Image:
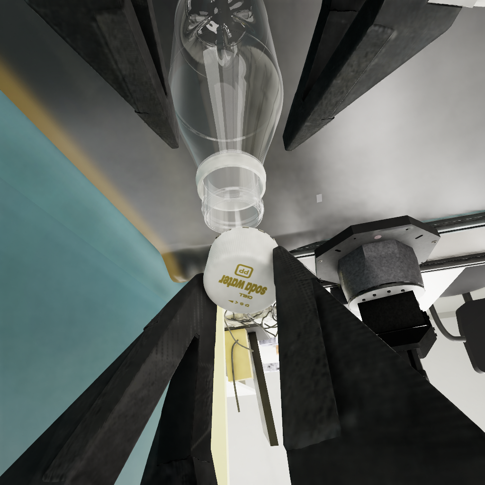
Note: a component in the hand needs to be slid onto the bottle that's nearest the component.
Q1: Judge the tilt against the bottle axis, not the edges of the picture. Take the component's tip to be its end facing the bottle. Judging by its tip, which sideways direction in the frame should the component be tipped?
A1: Left
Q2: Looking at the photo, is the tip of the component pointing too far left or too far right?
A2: It's pointing too far right.
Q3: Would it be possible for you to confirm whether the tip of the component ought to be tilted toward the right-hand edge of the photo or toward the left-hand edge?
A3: It ought to be tilted toward the left-hand edge.
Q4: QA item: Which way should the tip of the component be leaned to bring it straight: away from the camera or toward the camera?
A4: The tip should be leaned 25° toward the camera.
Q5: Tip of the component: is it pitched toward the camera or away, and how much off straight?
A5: Away, 25°
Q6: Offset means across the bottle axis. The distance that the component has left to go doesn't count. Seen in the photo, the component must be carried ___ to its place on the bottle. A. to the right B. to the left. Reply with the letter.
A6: B
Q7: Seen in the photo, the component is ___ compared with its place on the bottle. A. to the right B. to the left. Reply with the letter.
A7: A
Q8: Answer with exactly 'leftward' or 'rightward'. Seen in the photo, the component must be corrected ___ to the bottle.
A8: leftward
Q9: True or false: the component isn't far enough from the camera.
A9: False
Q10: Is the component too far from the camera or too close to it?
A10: Too far from the camera, by 10 mm.
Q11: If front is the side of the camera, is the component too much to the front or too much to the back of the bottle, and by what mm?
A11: Too much to the back, 10 mm.
